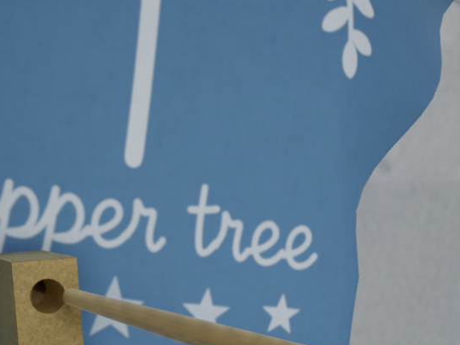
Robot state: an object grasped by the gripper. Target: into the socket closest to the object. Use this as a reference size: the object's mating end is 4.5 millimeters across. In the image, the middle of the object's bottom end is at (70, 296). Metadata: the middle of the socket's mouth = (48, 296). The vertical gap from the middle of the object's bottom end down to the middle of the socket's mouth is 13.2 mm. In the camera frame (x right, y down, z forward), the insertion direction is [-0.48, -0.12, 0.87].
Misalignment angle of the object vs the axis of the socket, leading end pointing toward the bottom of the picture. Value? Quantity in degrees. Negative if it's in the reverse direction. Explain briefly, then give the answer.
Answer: Leading end at (70, 296)
50 mm back along its center line: (141, 317)
If it were straight, that would be at (132, 318)
The difference has a component of 0.6 px toward the top of the picture
At about 4.85 px/mm, that's 0.6 / 4.85 = 0.1 mm
Its back end leans asin(0.1 / 50) = 0° that way
Answer: 0
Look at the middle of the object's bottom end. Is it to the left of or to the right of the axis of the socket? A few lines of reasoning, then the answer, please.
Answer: Leading end at (70, 296), socket at (48, 296)
Gap along the axis ≈ 13.2 mm
Pushed straight in, it lands at (57, 292)
Its miss has a component of 9.6 px right
Scale that way ≈ 3.85 px/mm
Offset = 9.6 / 3.85 = 2.5 mm
Answer: Right
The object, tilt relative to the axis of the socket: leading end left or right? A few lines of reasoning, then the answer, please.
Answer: Leading end at (70, 296)
50 mm back along its center line: (141, 317)
If it were straight, that would be at (132, 318)
The difference has a component of 9.1 px right
At about 4.73 px/mm, that's 9.1 / 4.73 = 1.9 mm
Its back end leans asin(1.9 / 50) = 2° that way, so its leading end points left
Answer: Left
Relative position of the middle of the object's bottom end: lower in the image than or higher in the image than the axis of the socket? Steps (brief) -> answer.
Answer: Leading end at (70, 296), socket at (48, 296)
Gap along the axis ≈ 13.2 mm
Pushed straight in, it lands at (57, 292)
Its miss has a component of 3.8 px toward the top of the picture
Scale that way ≈ 3.8 px/mm
Offset = 3.8 / 3.8 = 1.0 mm
Answer: Higher
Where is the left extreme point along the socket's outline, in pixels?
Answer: (30, 297)
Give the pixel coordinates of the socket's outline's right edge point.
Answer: (65, 295)
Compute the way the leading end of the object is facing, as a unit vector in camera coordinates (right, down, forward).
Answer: [-0.51, -0.11, 0.85]
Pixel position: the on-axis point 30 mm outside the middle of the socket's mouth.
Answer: (77, 307)
